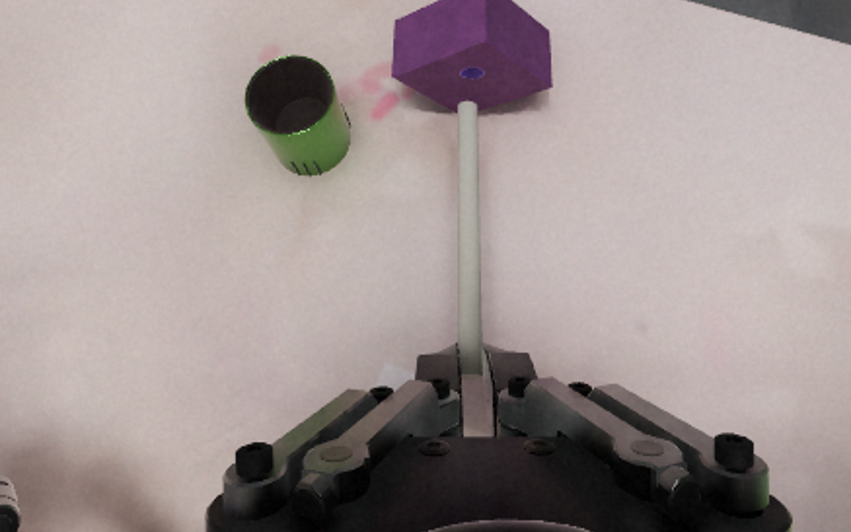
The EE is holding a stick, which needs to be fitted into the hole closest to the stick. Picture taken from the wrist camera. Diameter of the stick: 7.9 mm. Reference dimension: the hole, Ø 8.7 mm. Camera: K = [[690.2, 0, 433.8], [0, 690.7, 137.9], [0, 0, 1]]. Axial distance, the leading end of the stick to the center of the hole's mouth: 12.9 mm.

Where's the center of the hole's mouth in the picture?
[472, 73]

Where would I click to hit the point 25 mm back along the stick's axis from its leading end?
[468, 160]

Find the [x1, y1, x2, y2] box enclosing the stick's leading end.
[457, 100, 477, 111]

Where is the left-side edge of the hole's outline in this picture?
[461, 73]

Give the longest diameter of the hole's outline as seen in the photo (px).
22 px

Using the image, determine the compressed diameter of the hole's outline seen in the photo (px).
11 px

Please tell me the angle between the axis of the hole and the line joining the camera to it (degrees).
61 deg

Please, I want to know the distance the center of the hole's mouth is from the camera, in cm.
27.6 cm

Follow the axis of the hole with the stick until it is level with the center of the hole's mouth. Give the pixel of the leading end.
[467, 77]

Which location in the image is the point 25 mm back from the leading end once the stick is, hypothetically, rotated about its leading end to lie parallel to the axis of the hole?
[467, 165]

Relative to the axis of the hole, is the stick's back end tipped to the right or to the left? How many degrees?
Right, 1 deg

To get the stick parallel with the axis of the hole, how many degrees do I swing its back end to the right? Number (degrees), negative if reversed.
-1

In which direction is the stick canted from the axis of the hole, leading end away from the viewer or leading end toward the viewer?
Away

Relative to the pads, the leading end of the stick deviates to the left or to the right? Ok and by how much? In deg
Right, 2 deg
